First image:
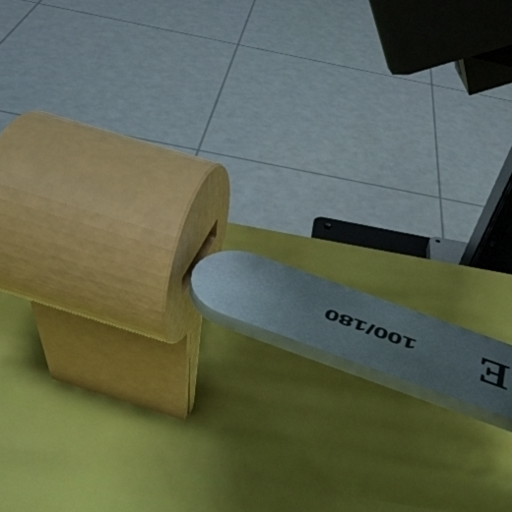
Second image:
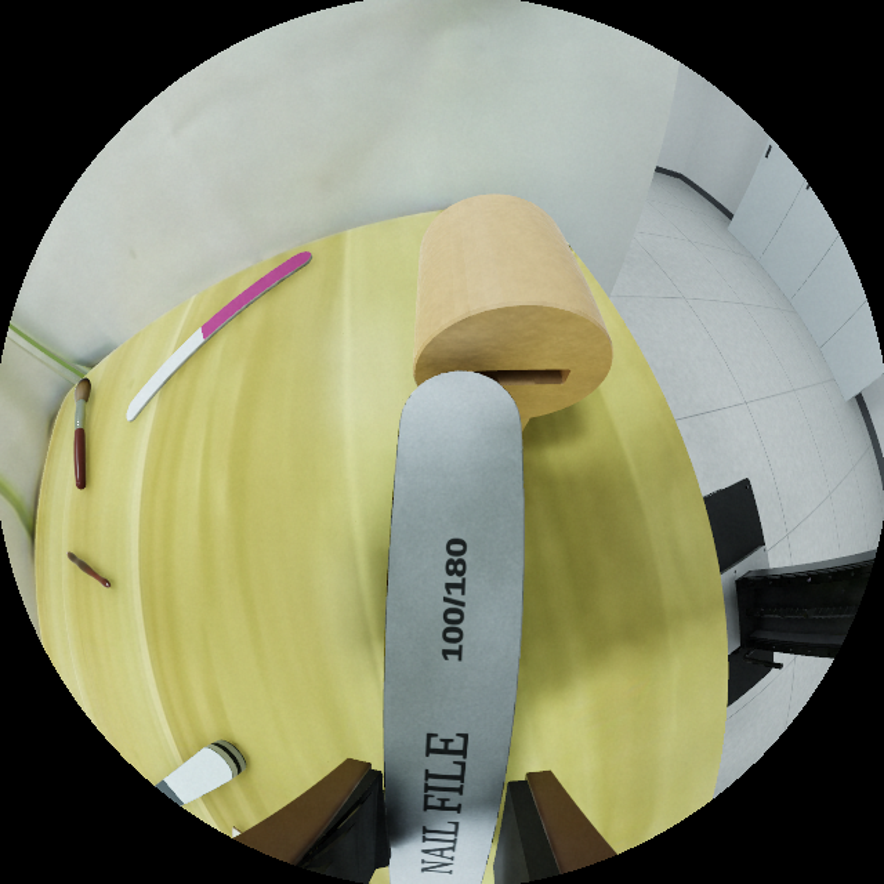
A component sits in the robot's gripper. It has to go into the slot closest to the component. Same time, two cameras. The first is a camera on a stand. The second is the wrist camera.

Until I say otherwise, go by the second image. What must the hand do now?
Tilt the component's rear end 3 degrees right, pivoting on its leading end. Move the component 9.9 mm right and 6.1 mm farther from the camera. Then guide it straight in.
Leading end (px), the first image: [193, 272]
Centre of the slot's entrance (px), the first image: [200, 256]
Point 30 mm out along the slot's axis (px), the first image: [334, 296]
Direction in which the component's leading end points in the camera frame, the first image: [-0.94, -0.34, 0.07]
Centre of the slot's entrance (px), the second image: [515, 377]
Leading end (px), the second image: [461, 375]
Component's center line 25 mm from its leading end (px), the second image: [457, 522]
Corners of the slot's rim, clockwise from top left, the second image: [460, 371], [571, 369], [564, 384], [461, 387]
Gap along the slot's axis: 2.4 mm
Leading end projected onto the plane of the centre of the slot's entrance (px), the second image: [460, 364]
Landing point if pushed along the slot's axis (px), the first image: [182, 269]
